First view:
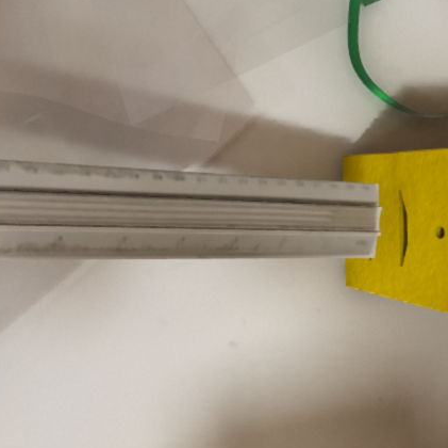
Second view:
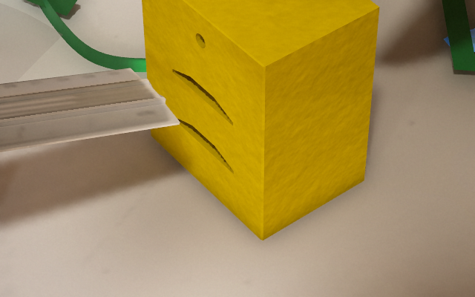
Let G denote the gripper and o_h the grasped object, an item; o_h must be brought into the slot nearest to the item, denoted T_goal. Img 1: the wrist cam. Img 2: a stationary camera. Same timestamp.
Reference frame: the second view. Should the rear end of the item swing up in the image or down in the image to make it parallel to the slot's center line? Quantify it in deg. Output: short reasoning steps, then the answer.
Leading end at [155, 92]
50 mm back along its center line: [18, 111]
If it were straight, that would be at [23, 159]
The difference has a component of 44.7 px up in the image
At about 3.27 px/mm, that's 44.7 / 3.27 = 13.7 mm
Its rear end leans asin(13.7 / 50) = 16° that way, so its leading end points down in the image
Answer: 16 degrees down
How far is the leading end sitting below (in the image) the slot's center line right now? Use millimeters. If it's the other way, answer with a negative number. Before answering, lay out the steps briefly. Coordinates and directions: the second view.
Leading end at [155, 92], slot at [202, 92]
Gap along the axis ≈ 15.6 mm
Pushed straight in, it lands at [193, 73]
Its miss has a component of 21.3 px up in the image
Scale that way ≈ 3.02 px/mm
Offset = 21.3 / 3.02 = 7.1 mm
Answer: -7.1
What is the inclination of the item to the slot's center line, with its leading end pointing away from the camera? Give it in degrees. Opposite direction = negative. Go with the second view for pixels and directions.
11
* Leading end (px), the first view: [377, 220]
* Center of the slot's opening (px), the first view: [403, 228]
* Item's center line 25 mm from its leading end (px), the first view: [336, 219]
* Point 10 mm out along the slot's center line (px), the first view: [382, 229]
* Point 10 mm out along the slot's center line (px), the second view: [177, 105]
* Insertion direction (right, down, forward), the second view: [0.79, -0.43, 0.43]
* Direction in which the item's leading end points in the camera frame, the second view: [0.79, -0.14, 0.59]
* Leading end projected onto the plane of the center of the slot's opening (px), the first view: [411, 219]
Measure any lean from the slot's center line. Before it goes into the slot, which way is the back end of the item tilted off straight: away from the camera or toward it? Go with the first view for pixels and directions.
The back end is tilted 19° toward the camera.
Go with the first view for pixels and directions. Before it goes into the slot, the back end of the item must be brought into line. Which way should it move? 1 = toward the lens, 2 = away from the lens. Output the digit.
2
